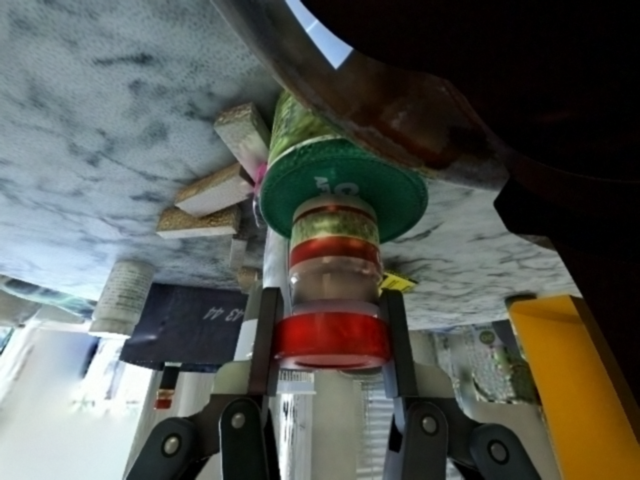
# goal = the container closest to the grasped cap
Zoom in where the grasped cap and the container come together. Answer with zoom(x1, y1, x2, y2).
zoom(210, 200, 400, 390)
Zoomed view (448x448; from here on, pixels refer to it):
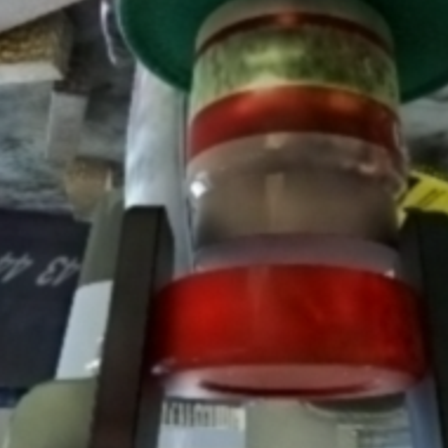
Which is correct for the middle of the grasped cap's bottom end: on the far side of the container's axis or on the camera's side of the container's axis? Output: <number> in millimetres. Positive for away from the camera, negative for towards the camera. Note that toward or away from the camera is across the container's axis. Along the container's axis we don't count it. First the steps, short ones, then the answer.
Leading end at [286, 300], container at [296, 263]
Gap along the axis ≈ 9.0 mm
Pushed straight on, it lands at [285, 248]
Its miss has a component of 14.9 px towards the camera
Scale that way ≈ 1.43 px/mm
Offset = 14.9 / 1.43 = 10.4 mm
=> -10.4
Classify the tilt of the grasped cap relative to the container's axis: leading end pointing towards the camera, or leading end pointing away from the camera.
away
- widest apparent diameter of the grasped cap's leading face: 260 px
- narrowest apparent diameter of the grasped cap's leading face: 65 px
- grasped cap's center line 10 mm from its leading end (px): [286, 363]
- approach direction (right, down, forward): [0.02, -0.88, 0.48]
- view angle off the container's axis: 76°
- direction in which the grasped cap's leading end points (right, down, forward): [0.01, -0.85, 0.52]
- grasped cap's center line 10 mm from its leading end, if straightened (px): [286, 363]
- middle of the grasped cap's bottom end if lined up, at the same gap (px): [297, 312]
